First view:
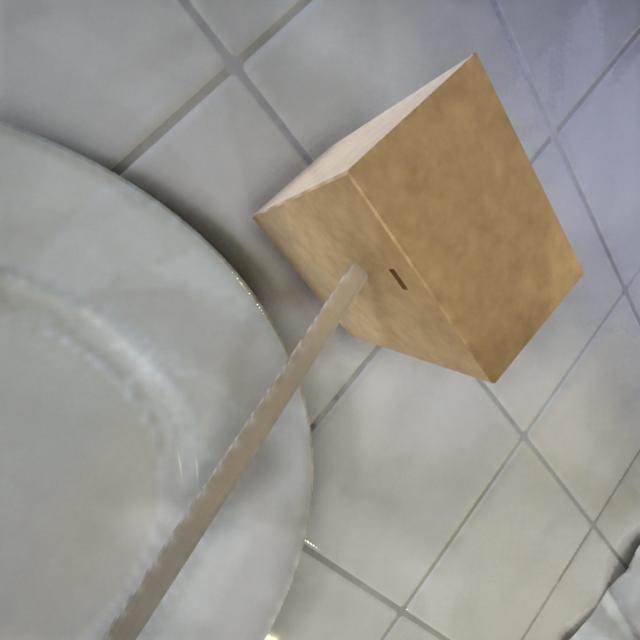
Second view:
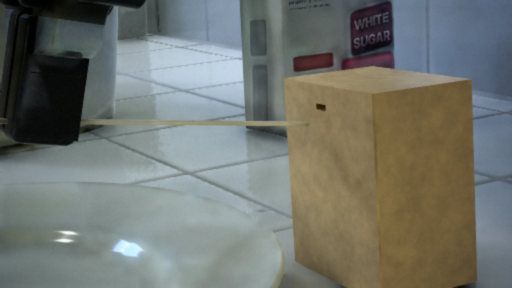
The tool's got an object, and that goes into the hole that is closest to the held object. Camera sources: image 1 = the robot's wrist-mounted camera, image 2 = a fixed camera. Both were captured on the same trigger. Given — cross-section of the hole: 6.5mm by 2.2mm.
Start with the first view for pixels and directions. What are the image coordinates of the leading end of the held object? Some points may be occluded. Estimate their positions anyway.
(360, 269)

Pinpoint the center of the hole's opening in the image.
(398, 279)

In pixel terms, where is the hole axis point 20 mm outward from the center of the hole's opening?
(339, 341)

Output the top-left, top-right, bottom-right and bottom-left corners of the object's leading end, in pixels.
(351, 261), (354, 261), (369, 276), (366, 276)

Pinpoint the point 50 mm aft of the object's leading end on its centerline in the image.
(234, 460)

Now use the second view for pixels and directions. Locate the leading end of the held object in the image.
(305, 123)

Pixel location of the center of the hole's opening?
(320, 107)

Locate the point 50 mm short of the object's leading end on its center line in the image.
(185, 122)

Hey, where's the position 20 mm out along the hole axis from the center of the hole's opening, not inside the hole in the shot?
(270, 114)

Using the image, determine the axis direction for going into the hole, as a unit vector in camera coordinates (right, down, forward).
[0.89, -0.14, 0.43]

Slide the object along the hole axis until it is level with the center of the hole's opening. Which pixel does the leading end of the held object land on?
(313, 122)

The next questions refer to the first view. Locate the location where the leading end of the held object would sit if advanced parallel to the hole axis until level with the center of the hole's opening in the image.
(369, 260)

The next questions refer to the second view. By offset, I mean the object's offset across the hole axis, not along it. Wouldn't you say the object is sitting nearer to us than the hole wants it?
No

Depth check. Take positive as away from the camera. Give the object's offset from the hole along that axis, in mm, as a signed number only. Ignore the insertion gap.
+7

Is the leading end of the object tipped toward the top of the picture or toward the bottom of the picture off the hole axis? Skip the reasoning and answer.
Down

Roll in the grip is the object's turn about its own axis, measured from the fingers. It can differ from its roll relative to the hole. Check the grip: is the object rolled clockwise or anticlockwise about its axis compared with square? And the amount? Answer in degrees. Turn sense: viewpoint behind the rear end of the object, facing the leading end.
Anticlockwise, 3°

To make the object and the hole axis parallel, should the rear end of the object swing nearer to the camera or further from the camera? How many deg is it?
Further, 9°

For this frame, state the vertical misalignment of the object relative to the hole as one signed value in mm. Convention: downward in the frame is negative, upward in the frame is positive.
-5 mm

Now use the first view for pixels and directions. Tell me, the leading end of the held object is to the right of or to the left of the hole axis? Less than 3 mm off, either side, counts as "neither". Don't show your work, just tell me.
Left

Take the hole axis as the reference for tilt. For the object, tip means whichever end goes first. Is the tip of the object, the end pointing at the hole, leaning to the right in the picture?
No

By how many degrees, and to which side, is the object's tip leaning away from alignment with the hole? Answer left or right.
10 degrees, left
